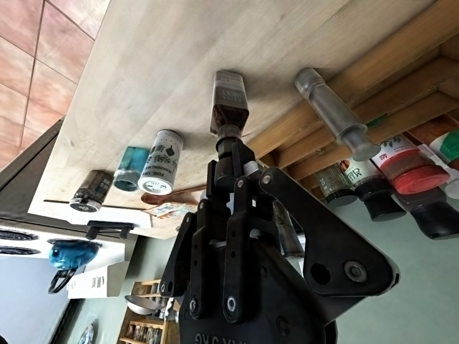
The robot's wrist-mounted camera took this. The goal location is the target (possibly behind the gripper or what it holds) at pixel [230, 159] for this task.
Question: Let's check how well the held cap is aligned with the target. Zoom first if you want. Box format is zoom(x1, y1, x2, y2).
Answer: zoom(190, 120, 290, 220)
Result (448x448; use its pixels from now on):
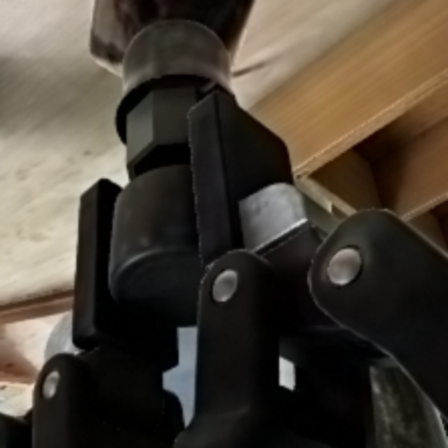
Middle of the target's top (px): (180, 174)
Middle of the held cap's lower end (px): (183, 212)
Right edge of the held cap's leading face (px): (251, 209)
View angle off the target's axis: 47.2°
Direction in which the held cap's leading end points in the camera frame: [-0.02, -0.78, 0.62]
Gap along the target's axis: 8 mm
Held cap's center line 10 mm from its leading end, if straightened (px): (185, 253)
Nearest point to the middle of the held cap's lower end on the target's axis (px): (182, 204)
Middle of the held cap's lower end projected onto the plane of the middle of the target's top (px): (181, 183)
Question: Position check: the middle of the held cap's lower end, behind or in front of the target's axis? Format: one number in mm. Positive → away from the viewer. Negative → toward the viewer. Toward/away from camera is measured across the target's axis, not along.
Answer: 2
